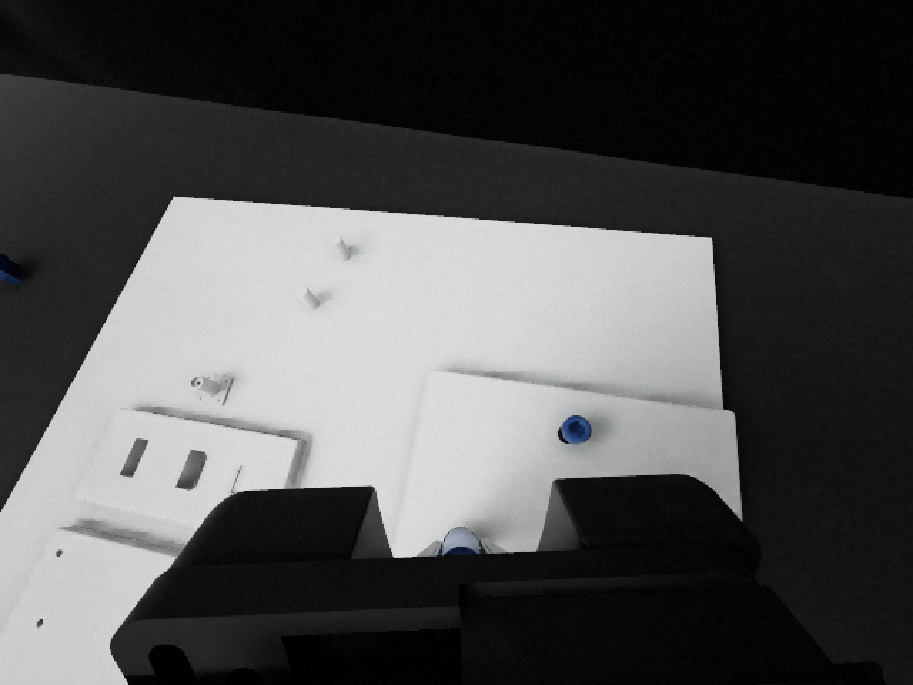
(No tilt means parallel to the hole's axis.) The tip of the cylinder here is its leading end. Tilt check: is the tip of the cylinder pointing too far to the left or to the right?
left

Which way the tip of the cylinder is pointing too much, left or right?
It points too much to the left.

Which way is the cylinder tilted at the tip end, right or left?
Left
